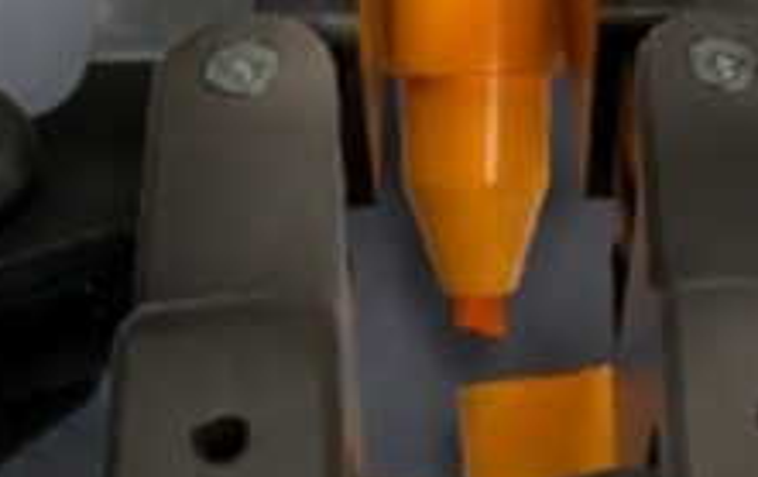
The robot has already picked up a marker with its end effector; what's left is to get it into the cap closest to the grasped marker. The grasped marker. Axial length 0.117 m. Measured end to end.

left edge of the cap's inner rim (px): (468, 387)
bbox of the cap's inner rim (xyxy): [469, 366, 609, 387]
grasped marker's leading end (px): (484, 341)
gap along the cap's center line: 4 mm
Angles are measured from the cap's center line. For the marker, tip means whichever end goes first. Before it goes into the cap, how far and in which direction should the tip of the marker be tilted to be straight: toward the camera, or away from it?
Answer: 13° toward the camera
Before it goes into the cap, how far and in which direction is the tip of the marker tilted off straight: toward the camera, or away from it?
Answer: 13° away from the camera
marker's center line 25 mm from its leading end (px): (479, 84)
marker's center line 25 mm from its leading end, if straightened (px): (450, 91)
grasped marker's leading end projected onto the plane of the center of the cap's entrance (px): (490, 384)
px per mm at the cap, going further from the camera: 0.4
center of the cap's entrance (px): (539, 377)
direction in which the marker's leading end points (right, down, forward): [0.01, 0.99, 0.11]
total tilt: 14°
